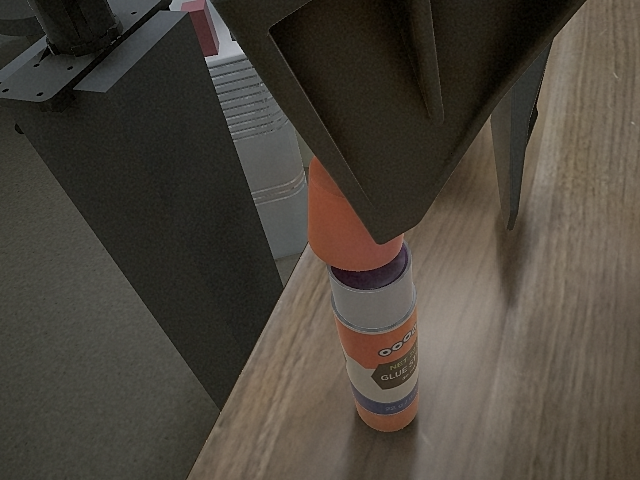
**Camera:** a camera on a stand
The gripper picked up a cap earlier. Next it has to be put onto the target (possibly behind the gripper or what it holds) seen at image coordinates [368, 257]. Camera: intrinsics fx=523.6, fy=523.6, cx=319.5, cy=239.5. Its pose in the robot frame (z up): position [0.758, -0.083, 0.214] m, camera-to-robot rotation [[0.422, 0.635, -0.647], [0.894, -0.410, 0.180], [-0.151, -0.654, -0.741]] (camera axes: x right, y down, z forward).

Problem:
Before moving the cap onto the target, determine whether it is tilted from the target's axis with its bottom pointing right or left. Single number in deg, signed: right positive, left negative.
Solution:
-9

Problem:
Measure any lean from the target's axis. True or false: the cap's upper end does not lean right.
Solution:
false

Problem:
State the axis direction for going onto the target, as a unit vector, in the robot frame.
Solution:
[0.00, 0.00, -1.00]
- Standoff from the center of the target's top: 5 mm

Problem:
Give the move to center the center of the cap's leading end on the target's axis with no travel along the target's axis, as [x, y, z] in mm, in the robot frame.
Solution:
[5.2, 1.0, 0.0]
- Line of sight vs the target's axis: 39°

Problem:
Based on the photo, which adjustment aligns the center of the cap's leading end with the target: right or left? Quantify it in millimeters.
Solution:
3 mm right

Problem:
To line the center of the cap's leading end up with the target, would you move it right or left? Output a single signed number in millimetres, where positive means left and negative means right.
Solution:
-3

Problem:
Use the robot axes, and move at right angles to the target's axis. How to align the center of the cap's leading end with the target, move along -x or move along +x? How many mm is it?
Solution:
5 mm +x
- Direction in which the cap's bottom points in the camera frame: [-0.01, 0.71, 0.71]
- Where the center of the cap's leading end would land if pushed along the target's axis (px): (356, 247)
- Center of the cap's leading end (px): (355, 236)

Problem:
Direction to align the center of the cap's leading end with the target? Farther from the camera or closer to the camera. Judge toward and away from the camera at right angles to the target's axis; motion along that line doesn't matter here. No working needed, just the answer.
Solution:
Closer

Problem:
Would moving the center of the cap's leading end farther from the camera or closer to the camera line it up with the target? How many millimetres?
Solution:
4 mm closer
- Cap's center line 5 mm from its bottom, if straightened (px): (353, 224)
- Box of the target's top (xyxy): [326, 225, 411, 292]

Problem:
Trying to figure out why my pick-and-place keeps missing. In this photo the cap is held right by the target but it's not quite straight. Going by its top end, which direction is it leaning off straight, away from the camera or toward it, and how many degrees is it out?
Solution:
Away from the camera, 3°
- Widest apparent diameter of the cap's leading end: 95 px
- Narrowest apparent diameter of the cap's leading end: 66 px
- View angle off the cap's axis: 46°
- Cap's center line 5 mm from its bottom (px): (356, 223)
